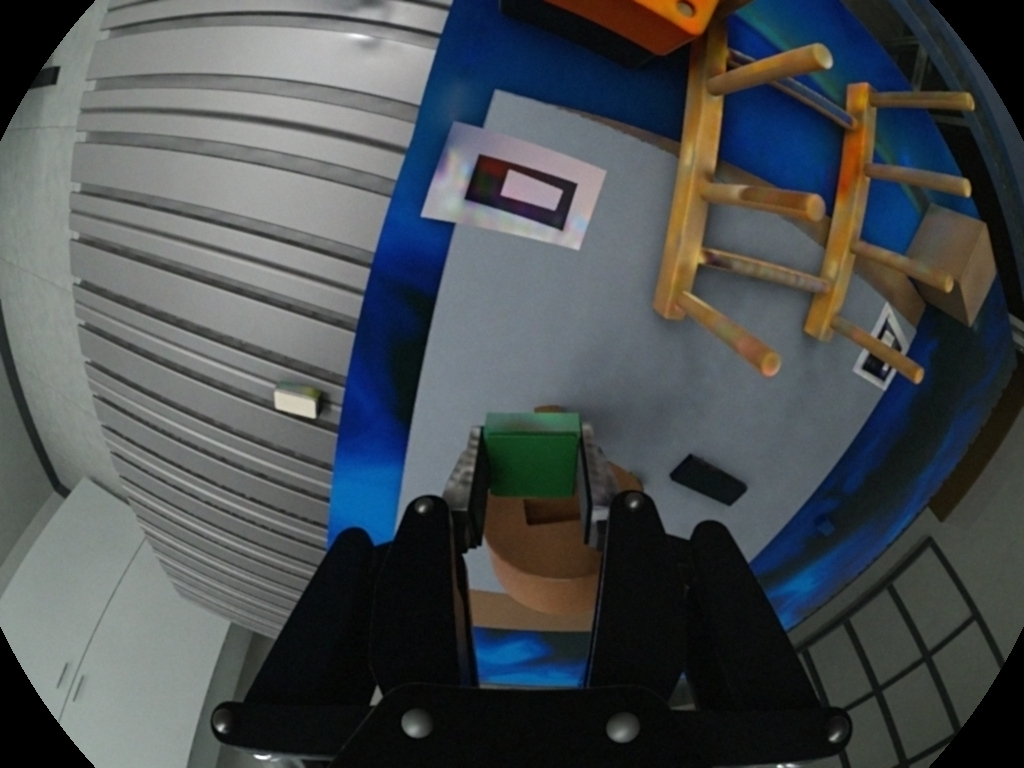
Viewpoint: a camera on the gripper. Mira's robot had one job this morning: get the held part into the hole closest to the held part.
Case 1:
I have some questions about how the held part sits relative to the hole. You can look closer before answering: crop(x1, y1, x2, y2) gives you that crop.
crop(400, 360, 660, 620)
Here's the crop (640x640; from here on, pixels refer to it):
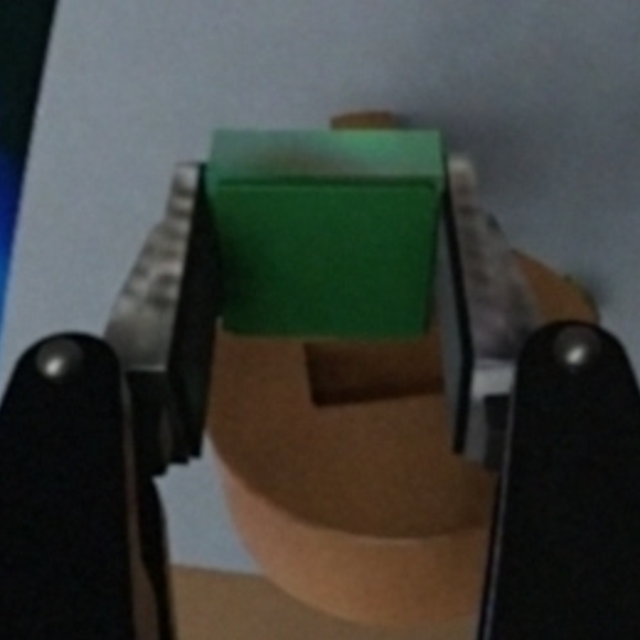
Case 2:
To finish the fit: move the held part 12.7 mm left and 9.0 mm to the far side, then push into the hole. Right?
No. That move goes the wrong way. Swing the held part's tail end 4° left, pivoting on its leading end. Roll it 6° counterclockwise, as seen from its tail end. Shift the held part 12.7 mm right and 9.0 mm to the far side. Then push it straight in.
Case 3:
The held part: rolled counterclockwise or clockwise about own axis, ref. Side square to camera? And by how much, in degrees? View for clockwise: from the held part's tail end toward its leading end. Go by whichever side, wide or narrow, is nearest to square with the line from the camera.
Clockwise, 1°
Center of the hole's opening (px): x=405, y=363
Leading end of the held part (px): x=325, y=316
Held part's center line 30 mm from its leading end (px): x=325, y=165
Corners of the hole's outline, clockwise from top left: x=302, y=342, x=496, y=319, x=513, y=383, x=307, y=408
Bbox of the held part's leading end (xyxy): [223, 287, 428, 344]
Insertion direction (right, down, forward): [0.11, 0.85, 0.52]
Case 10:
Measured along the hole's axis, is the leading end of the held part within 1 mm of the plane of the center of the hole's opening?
No
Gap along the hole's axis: 23.5 mm
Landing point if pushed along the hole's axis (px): x=335, y=408
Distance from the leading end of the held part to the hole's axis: 15.5 mm
